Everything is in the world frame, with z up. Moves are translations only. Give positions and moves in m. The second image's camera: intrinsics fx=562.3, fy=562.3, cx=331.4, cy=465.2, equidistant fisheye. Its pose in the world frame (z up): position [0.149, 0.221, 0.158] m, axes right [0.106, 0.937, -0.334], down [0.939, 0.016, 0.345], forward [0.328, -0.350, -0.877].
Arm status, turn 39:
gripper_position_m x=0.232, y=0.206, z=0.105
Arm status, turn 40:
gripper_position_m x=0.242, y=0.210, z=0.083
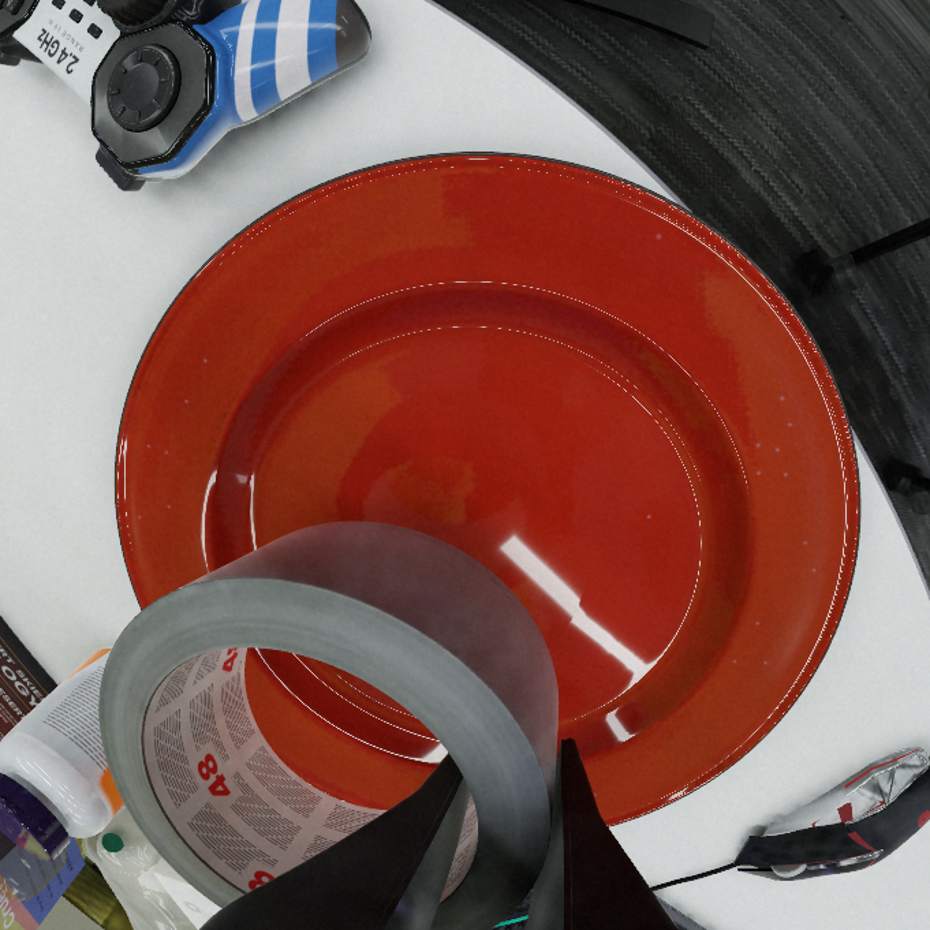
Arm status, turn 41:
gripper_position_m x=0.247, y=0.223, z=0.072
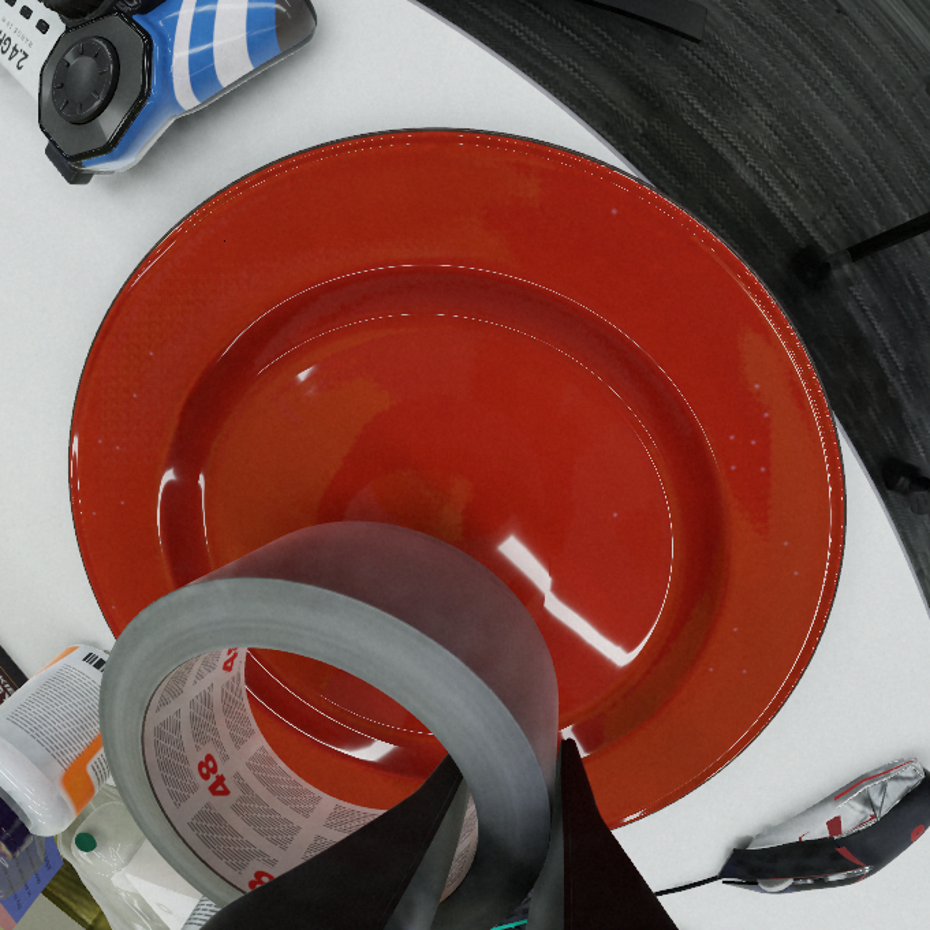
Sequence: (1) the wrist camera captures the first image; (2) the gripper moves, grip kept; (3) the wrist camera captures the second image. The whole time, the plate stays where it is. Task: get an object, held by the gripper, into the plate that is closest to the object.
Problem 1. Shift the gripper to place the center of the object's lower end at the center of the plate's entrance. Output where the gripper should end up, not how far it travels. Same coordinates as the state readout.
x=0.233, y=0.230, z=0.046
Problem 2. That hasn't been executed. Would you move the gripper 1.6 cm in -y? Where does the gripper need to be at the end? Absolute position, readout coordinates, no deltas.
x=0.247, y=0.207, z=0.072
